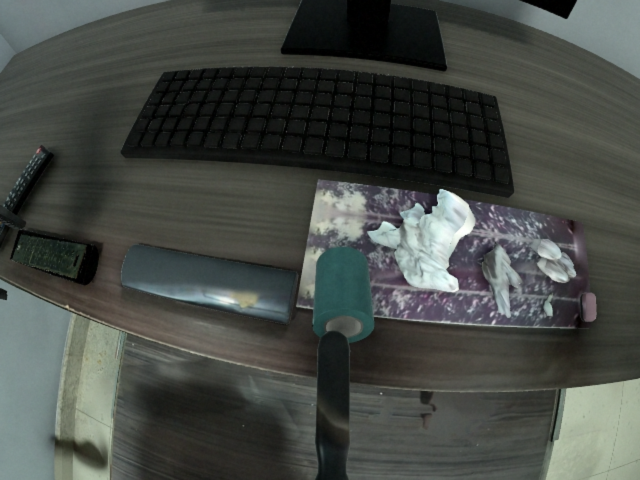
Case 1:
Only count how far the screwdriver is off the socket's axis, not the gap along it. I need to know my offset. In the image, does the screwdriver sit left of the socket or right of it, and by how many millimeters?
Left of it, 5.6 mm
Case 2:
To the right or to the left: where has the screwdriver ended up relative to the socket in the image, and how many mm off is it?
To the left, 5.6 mm
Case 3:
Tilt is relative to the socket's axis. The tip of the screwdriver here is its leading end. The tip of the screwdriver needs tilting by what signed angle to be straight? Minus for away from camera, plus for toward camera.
-15°
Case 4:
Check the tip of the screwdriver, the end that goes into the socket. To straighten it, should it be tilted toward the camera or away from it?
Away from it
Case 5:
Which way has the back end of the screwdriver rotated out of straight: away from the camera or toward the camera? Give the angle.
Away from the camera, 15°
